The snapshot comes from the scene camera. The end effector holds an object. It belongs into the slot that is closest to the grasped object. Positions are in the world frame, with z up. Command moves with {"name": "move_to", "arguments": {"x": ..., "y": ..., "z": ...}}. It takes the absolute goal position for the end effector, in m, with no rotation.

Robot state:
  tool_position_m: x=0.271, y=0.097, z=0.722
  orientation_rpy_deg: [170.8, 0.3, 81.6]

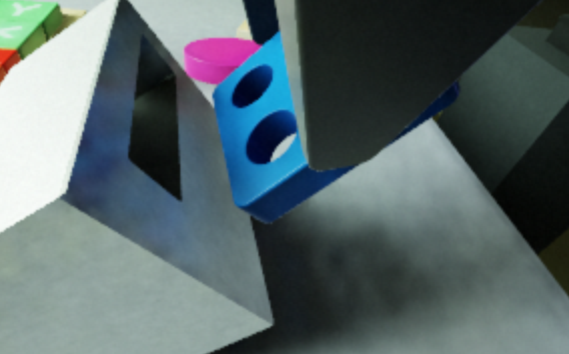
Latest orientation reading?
[170.8, 0.3, 81.6]
